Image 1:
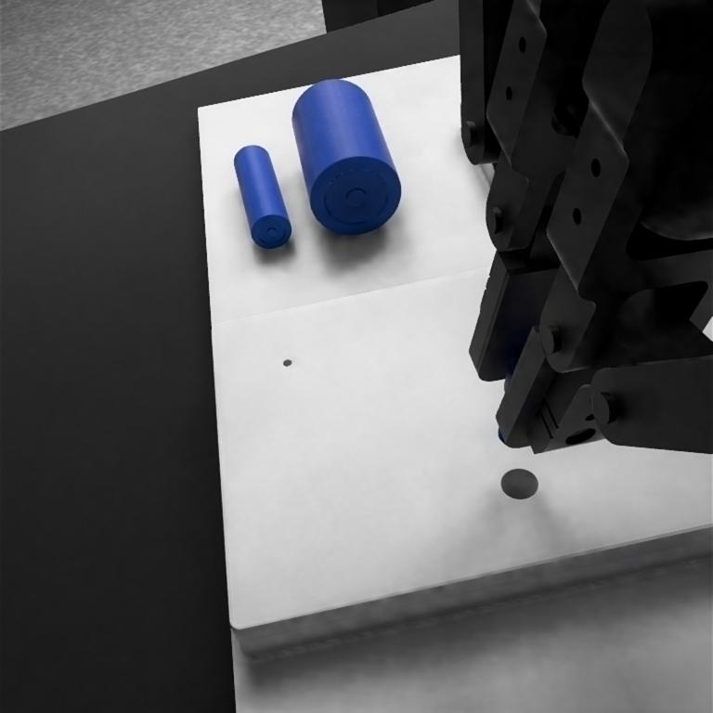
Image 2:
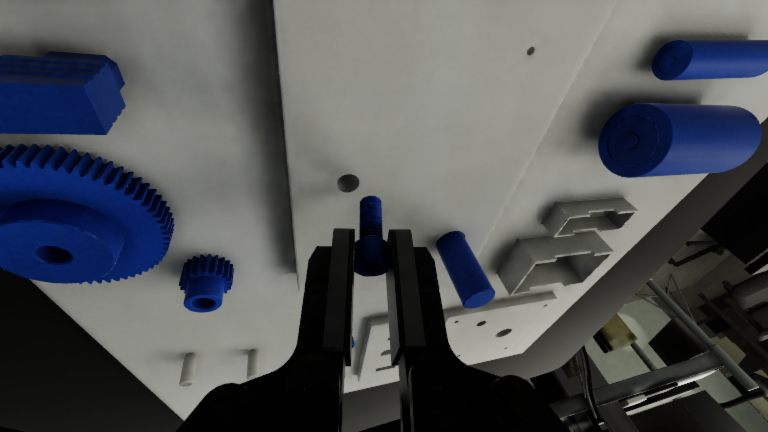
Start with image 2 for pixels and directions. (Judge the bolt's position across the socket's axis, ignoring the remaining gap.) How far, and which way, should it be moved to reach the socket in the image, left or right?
6.4 mm left
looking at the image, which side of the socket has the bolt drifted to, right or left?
right
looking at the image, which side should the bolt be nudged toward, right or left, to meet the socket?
left
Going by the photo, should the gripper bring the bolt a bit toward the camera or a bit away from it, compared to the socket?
A bit toward the camera, 2.7 mm.
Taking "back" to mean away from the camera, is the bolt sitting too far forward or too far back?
too far back
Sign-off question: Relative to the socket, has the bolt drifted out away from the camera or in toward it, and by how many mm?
Out away from the camera, 2.7 mm
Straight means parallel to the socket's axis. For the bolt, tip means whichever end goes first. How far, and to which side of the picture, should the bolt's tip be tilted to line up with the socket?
13° to the left
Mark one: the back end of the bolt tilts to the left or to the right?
left
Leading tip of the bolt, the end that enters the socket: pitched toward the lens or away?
Toward the lens
